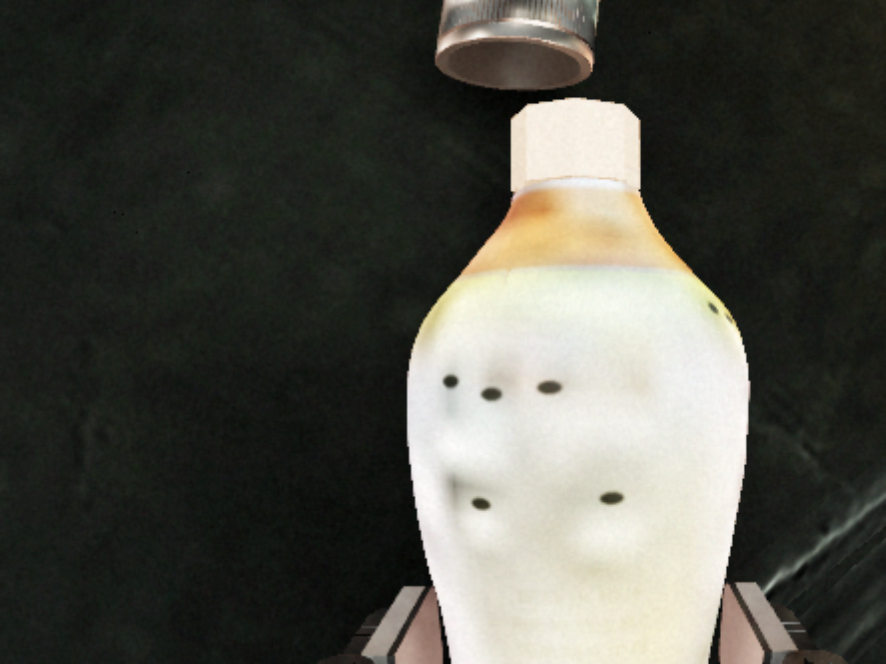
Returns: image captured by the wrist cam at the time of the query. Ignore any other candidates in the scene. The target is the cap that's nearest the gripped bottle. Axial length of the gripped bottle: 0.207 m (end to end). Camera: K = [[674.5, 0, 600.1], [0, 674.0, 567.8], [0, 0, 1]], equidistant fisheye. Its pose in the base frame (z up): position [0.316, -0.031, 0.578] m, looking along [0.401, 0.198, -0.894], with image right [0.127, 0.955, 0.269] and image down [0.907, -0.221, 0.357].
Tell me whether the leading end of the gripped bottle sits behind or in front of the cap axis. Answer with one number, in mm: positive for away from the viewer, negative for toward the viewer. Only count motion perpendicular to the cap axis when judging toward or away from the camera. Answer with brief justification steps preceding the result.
Leading end at (575, 117), cap at (513, 65)
Gap along the axis ≈ 10.4 mm
Pushed straight in, it lands at (579, 72)
Its miss has a component of 1.9 px away from the viewer
Scale that way ≈ 1.66 px/mm
Offset = 1.9 / 1.66 = 1.1 mm
So: 1.1
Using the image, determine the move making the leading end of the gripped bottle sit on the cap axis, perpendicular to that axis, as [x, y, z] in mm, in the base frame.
[-2.8, -12.7, -1.0]
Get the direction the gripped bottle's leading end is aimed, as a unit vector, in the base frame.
[-0.99, 0.13, -0.02]
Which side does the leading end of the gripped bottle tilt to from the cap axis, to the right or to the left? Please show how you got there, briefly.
Leading end at (575, 117)
50 mm back along its center line: (576, 358)
If it were straight, that would be at (554, 357)
The difference has a component of 21.4 px to the right
At about 5.01 px/mm, that's 21.4 / 5.01 = 4.3 mm
Its tail end leans asin(4.3 / 50) = 5° that way, so its leading end points to the left
So: left
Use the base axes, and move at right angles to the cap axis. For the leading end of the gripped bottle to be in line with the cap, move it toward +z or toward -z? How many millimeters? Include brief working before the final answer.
Move to the right ≈ -13.0 mm, along [0.21, 0.96, 0.16]
Move away from the viewer ≈ -1.2 mm, along [0.02, 0.16, -0.99]
z: -13.0 × 0.16 + -1.2 × -0.99 = -0.9 mm
So: 0.9 mm -z
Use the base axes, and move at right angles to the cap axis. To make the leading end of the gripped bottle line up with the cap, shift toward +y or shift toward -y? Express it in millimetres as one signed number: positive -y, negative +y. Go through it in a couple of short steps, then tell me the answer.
Move to the right ≈ -13.0 mm, along [0.21, 0.96, 0.16]
Move away from the viewer ≈ -1.2 mm, along [0.02, 0.16, -0.99]
y: -13.0 × 0.96 + -1.2 × 0.16 = -12.7 mm
So: 12.7
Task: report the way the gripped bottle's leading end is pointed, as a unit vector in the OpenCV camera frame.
[0.00, -0.94, -0.35]
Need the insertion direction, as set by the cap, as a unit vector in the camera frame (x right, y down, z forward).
[0.08, -0.93, -0.36]
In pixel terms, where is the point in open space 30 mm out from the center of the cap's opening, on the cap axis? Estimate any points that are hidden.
(499, 204)
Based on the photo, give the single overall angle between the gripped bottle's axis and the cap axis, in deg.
5
